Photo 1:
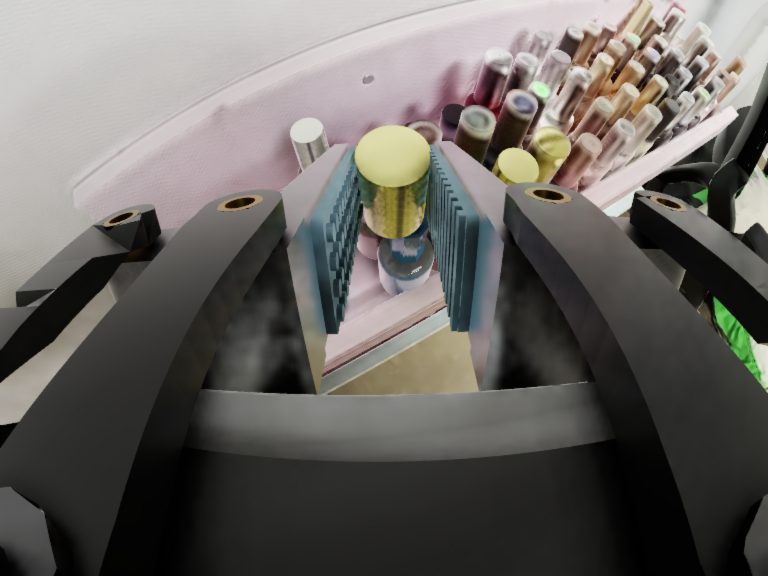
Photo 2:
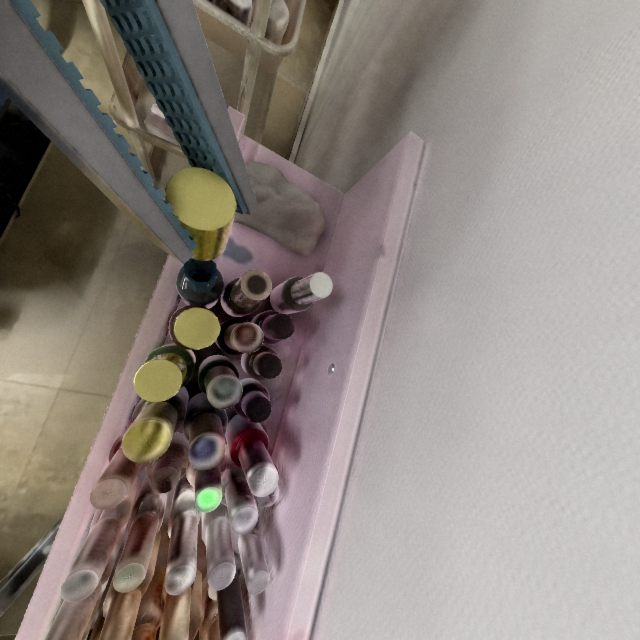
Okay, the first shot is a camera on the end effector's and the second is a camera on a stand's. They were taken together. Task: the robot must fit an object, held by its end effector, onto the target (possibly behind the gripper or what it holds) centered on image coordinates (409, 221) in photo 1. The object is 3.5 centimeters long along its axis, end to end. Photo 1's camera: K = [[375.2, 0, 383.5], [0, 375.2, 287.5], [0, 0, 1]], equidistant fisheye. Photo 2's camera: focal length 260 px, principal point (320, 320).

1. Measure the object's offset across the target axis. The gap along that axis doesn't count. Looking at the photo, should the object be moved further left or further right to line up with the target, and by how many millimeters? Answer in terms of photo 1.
Further right, 6.2 mm
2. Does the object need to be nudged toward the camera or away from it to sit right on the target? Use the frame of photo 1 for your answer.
Away from it
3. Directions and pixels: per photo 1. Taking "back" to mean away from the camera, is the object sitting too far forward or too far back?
too far forward
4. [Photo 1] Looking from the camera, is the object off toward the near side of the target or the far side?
Near side
